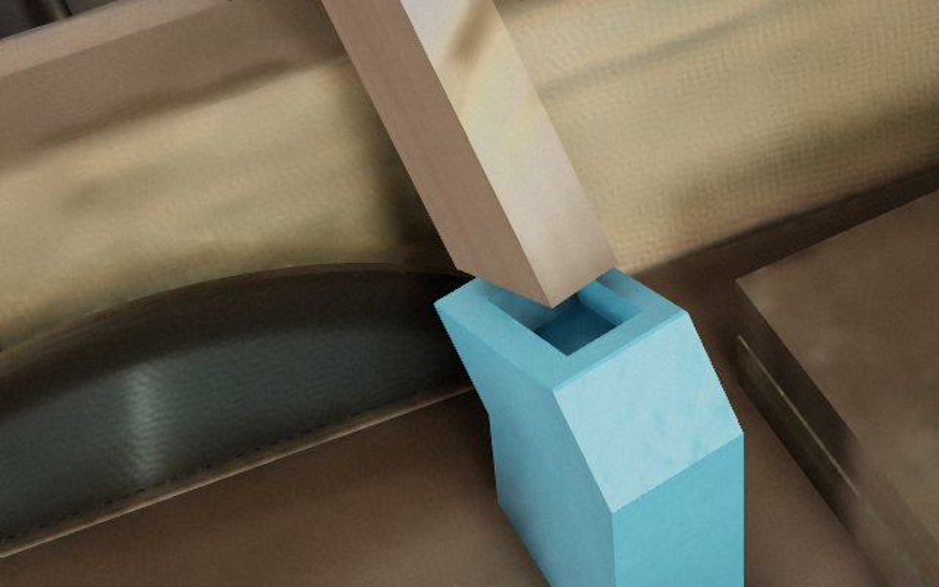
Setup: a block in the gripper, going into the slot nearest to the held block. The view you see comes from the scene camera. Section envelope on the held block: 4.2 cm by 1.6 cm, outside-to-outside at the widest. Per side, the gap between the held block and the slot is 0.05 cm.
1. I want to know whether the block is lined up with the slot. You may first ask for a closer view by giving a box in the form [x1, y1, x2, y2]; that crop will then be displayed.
[190, 0, 670, 480]
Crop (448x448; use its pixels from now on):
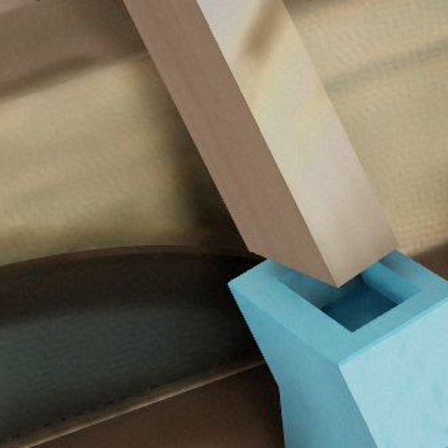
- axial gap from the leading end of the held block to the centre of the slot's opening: 5 mm
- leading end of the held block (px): (322, 248)
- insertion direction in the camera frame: [0.41, 0.83, 0.38]
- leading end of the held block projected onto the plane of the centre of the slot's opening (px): (331, 267)

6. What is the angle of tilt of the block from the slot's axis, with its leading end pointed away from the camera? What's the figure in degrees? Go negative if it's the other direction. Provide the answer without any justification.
0.2

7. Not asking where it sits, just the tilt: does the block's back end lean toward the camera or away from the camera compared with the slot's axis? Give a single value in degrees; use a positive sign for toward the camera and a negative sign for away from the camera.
0.2

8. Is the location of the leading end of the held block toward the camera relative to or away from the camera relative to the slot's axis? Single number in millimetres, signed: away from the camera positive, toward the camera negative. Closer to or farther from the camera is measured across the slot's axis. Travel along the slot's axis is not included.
12

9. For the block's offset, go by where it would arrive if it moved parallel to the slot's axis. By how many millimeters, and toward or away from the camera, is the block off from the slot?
12 mm away from the camera.
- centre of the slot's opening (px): (348, 285)
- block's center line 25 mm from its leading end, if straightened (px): (273, 147)
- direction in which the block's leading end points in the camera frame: [0.42, 0.83, 0.38]

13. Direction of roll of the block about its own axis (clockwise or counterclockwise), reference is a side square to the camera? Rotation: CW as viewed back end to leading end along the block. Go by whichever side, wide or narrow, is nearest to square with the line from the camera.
counterclockwise

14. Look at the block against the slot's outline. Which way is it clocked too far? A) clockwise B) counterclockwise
B

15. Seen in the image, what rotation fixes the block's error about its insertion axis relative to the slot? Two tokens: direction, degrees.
clockwise 6.4
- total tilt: 0.5°
